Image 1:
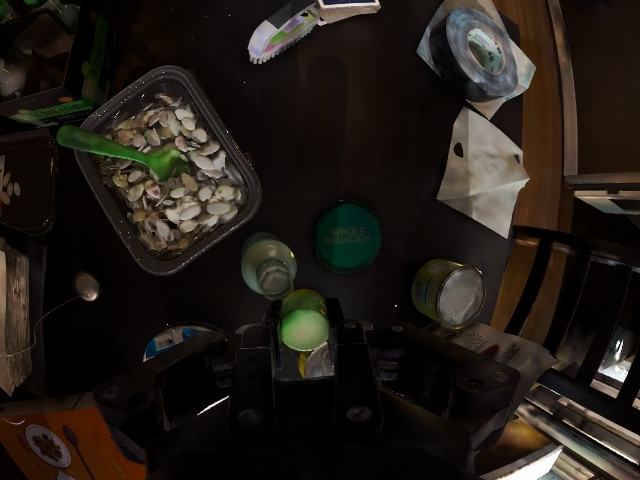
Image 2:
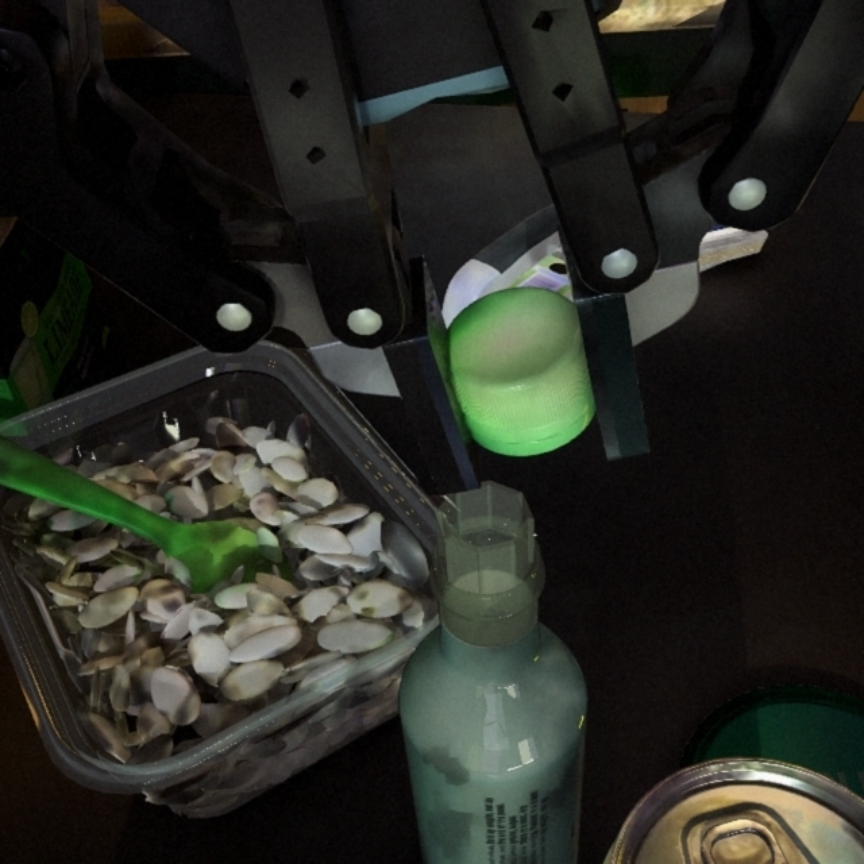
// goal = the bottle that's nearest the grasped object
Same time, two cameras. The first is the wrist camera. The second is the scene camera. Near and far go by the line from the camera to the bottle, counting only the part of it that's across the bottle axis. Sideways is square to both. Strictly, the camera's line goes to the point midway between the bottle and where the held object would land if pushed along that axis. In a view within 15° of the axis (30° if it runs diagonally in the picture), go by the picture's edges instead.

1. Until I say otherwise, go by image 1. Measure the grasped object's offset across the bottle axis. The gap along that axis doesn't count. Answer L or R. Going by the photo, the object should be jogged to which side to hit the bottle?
L
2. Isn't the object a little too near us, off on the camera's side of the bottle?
No
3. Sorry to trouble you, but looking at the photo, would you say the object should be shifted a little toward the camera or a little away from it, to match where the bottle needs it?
toward
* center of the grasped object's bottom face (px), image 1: (303, 314)
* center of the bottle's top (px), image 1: (278, 287)
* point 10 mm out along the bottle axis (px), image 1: (280, 291)
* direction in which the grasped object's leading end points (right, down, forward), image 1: [-0.07, -0.21, 0.97]
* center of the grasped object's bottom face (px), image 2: (529, 403)
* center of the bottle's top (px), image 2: (484, 515)
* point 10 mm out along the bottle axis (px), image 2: (482, 482)
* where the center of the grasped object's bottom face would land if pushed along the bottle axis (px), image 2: (530, 536)
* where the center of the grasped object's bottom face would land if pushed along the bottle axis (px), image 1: (292, 295)
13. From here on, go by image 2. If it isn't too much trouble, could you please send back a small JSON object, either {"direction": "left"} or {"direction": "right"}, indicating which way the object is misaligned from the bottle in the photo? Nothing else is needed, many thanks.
{"direction": "right"}
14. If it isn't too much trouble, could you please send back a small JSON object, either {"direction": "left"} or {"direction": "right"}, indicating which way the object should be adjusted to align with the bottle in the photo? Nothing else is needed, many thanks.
{"direction": "left"}
